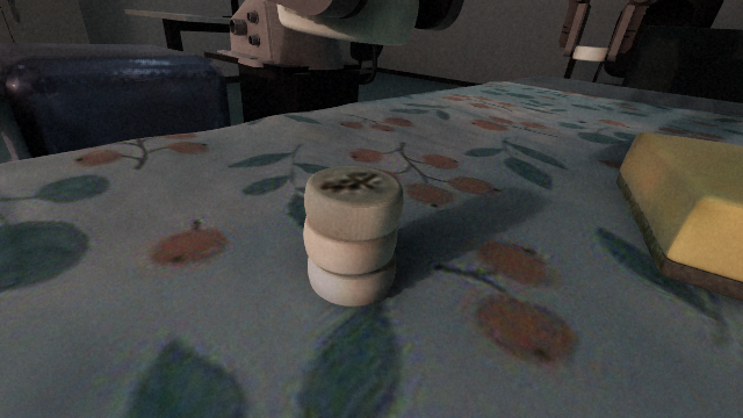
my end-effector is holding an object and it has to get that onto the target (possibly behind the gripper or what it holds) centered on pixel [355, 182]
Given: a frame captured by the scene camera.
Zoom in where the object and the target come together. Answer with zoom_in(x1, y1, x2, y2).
zoom_in(190, 0, 500, 310)
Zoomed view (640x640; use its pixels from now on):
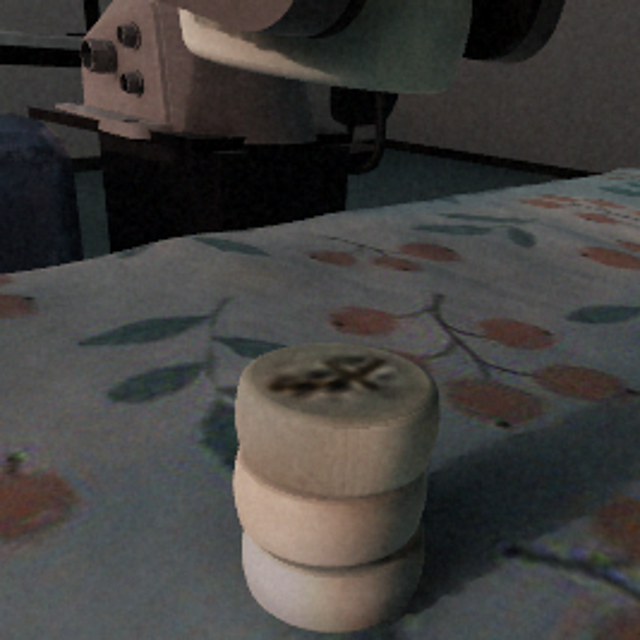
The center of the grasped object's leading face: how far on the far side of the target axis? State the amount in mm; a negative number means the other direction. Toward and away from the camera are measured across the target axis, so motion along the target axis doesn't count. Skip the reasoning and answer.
-5.7
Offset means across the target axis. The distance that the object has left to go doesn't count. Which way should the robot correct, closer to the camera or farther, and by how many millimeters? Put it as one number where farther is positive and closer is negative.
+5.7 mm
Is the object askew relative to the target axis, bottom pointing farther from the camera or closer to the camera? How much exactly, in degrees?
2.8 degrees farther
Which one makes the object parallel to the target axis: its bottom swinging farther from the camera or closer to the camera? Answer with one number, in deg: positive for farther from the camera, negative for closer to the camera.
-2.8
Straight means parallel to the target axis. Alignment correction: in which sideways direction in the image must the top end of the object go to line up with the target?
Left
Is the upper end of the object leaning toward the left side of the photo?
No
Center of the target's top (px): (340, 376)
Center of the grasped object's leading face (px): (320, 72)
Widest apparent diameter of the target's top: 199 px
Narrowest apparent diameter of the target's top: 82 px
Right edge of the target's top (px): (440, 381)
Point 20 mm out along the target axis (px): (351, 203)
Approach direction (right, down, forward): [-0.08, 0.88, 0.47]
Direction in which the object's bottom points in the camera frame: [-0.14, 0.85, 0.51]
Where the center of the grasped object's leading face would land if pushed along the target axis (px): (308, 395)
